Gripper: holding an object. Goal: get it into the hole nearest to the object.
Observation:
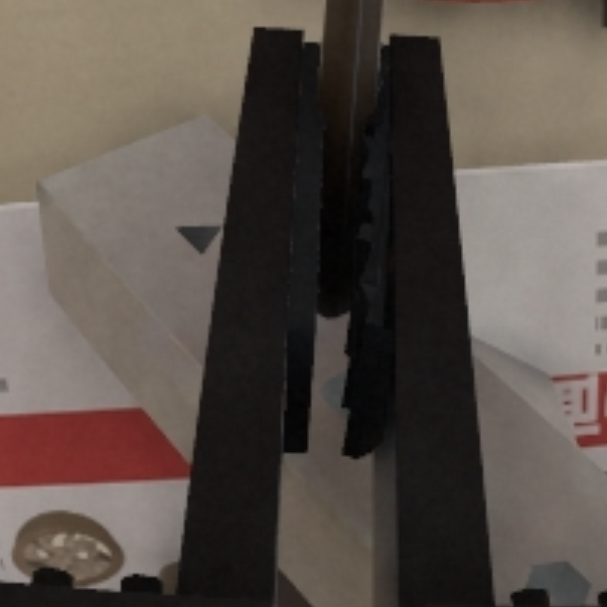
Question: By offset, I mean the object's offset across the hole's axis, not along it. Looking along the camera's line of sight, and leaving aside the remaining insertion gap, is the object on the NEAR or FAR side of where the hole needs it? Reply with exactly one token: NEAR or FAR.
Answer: NEAR

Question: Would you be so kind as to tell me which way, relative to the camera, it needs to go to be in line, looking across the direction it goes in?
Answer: Away from the camera

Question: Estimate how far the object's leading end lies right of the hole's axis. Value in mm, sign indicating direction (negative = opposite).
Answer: -5.4

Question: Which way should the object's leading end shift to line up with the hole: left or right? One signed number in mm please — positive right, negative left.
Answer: 5.4

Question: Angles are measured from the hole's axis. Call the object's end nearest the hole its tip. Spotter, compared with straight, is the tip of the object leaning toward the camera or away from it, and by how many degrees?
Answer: Toward the camera, 7°

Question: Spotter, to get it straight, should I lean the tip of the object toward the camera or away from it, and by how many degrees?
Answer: Away from the camera, 7°

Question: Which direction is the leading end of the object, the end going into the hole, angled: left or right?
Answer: right

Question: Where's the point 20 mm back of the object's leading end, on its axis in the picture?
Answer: (340, 176)

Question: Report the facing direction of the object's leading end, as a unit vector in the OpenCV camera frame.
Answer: [-0.08, 0.82, 0.56]

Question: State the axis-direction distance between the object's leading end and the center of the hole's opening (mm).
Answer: 22.5
